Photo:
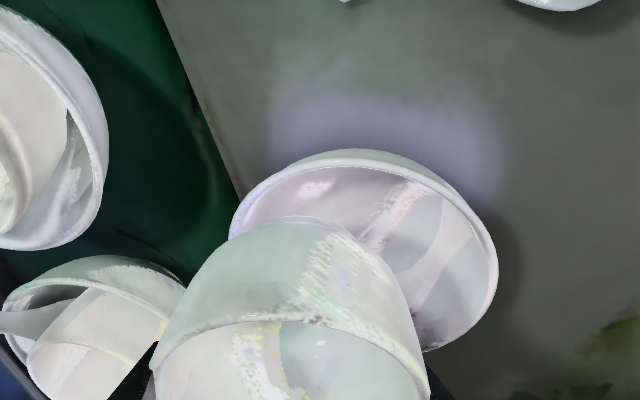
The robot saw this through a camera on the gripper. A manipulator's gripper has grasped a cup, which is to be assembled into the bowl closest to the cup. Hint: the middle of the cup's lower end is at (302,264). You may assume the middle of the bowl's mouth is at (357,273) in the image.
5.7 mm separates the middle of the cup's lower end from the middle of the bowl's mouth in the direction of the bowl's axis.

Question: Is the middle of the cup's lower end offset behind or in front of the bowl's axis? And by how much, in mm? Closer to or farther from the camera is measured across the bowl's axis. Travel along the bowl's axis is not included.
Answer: in front, 3 mm
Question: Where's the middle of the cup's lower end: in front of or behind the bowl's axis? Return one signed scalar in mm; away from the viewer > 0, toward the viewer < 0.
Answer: -3
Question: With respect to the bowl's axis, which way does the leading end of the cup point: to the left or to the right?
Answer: left
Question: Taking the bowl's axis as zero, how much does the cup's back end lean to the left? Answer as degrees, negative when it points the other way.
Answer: -8.0
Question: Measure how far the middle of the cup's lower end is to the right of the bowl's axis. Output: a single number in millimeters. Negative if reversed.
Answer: -18
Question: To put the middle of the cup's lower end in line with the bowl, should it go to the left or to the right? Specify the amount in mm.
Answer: right, 18 mm
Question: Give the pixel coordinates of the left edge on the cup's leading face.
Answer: (236,254)
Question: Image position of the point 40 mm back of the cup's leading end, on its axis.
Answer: (290,373)
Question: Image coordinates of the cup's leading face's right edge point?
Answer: (367,274)
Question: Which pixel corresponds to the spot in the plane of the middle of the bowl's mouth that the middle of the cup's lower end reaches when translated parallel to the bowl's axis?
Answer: (306,252)
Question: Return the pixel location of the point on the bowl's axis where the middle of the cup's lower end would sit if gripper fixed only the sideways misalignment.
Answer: (354,285)
